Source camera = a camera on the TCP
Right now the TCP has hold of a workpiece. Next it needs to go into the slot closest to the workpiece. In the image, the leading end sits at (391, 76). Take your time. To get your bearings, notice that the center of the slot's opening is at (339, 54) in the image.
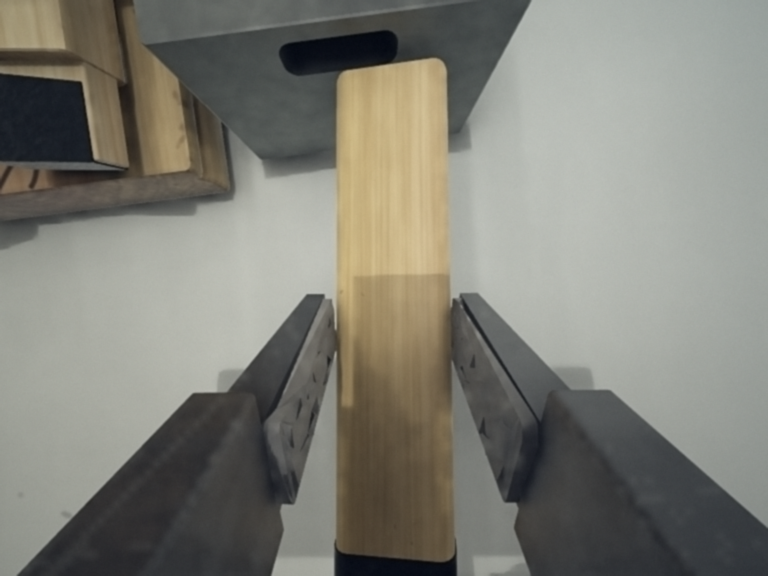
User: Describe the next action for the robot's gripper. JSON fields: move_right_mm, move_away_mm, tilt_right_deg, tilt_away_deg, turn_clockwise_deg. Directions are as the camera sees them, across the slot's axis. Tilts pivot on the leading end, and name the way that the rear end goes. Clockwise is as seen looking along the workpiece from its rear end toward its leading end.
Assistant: {"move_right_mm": -12.4, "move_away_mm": -3.0, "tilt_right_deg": 7, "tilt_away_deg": 5, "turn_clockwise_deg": 10}

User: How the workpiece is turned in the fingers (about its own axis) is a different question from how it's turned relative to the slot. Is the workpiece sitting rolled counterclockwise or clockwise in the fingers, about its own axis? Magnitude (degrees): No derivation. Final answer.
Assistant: counterclockwise, 9.5 degrees

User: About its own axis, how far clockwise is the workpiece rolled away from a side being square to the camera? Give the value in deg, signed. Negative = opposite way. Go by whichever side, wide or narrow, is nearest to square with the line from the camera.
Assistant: -7.9
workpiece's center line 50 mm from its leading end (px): (392, 265)
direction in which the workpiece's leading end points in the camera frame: [-0.01, -1.00, 0.05]
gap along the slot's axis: 5 mm
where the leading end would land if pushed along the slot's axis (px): (388, 55)
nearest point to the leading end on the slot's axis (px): (342, 76)
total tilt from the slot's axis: 8.8 degrees
